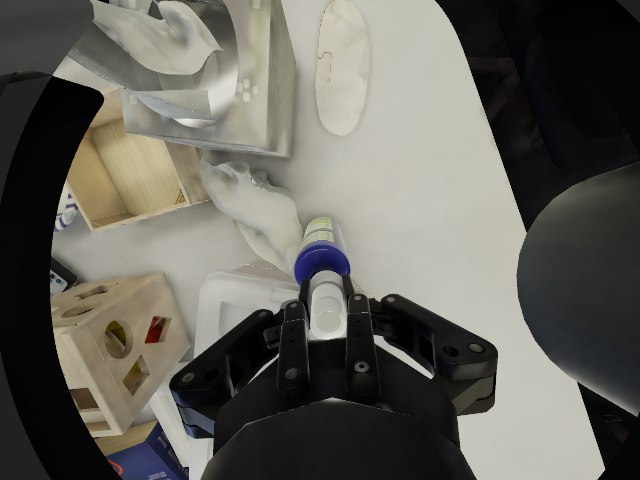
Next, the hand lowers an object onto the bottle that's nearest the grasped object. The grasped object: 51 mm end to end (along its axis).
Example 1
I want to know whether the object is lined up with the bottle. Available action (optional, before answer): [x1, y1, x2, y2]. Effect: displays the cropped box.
[270, 240, 370, 340]
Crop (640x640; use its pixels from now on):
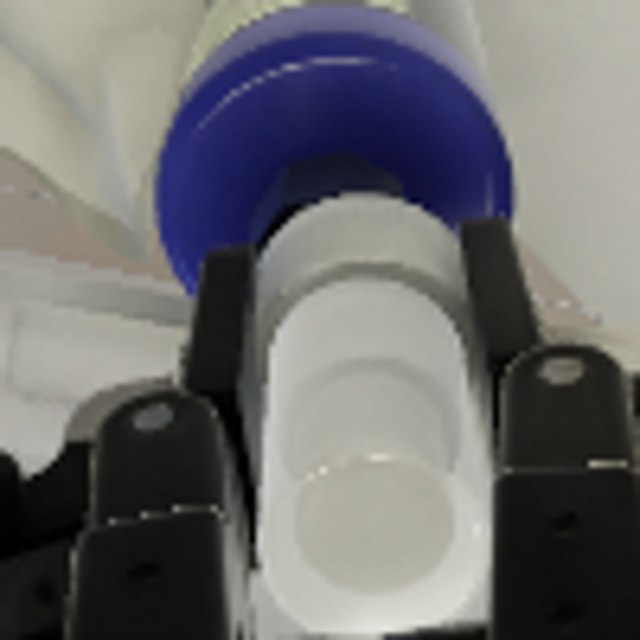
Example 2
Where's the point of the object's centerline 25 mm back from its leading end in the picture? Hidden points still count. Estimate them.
(368, 403)
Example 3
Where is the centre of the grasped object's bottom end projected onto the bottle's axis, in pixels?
(332, 283)
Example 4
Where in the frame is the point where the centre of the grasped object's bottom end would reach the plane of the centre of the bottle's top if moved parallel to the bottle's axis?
(362, 285)
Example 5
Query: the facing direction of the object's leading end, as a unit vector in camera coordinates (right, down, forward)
[0.01, -0.28, 0.96]
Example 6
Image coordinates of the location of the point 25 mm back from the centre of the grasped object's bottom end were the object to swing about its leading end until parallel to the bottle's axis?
(365, 404)
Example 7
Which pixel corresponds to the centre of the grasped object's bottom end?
(363, 295)
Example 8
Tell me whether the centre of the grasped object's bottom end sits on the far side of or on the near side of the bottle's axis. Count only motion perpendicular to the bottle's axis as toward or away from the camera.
Far side
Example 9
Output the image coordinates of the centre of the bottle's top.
(333, 273)
